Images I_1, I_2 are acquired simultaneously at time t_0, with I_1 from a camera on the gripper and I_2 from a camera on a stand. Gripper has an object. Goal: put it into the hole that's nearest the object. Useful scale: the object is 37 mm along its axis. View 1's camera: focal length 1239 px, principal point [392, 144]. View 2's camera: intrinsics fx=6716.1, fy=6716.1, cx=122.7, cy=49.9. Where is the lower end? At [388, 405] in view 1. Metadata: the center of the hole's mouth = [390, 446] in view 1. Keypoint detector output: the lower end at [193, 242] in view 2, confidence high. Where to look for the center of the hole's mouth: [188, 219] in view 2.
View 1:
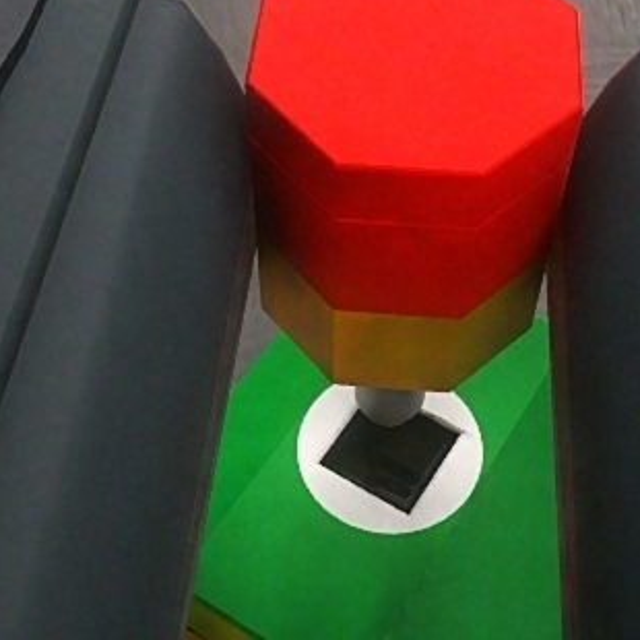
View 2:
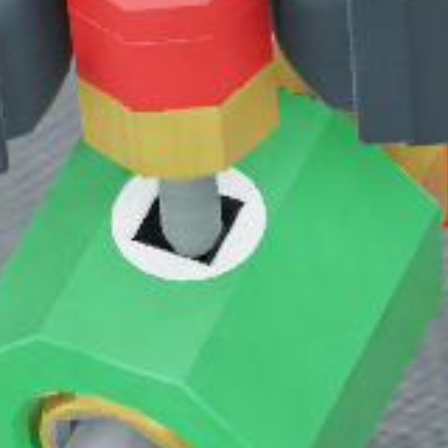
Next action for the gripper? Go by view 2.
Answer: Swing the object's top 5 deg towards the camera, pivoting on its lower end. Move the object 3 mm away from the camera. Then slide it straight in.
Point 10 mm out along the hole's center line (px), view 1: [396, 365]
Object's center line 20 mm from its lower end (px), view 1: [401, 244]
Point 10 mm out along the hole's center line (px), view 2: [181, 146]
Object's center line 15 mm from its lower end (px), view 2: [181, 121]
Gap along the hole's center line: 1 mm
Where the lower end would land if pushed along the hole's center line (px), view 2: [194, 247]
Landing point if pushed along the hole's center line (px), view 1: [388, 409]
